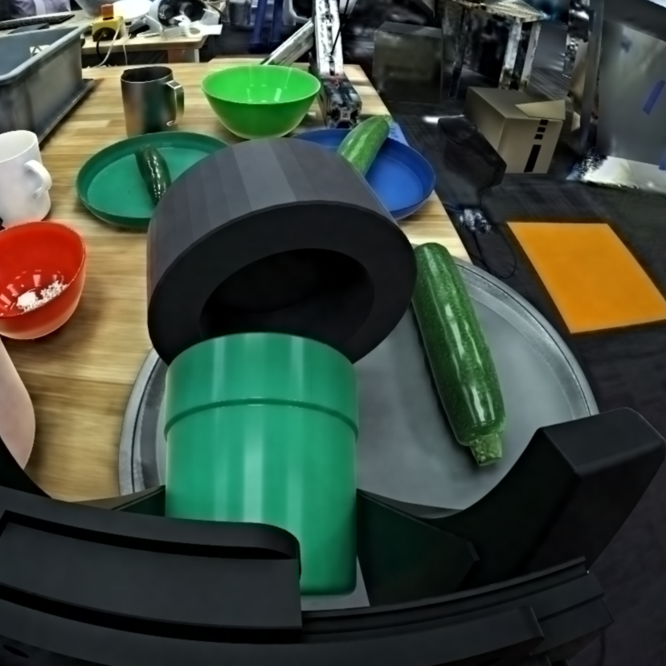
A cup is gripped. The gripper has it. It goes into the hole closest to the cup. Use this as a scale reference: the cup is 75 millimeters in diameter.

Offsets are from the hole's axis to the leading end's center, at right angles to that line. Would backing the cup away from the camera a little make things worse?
Yes

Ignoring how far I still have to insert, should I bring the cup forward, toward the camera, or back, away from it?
I should bring it forward.

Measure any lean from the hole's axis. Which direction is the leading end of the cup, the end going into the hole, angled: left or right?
right
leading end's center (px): (261, 387)
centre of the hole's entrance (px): (289, 318)
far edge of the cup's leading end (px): (276, 426)
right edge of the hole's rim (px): (374, 292)
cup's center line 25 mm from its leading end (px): (260, 444)
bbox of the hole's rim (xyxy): [199, 249, 374, 371]
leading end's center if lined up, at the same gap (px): (305, 365)
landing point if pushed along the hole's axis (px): (249, 340)
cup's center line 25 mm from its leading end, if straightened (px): (275, 442)
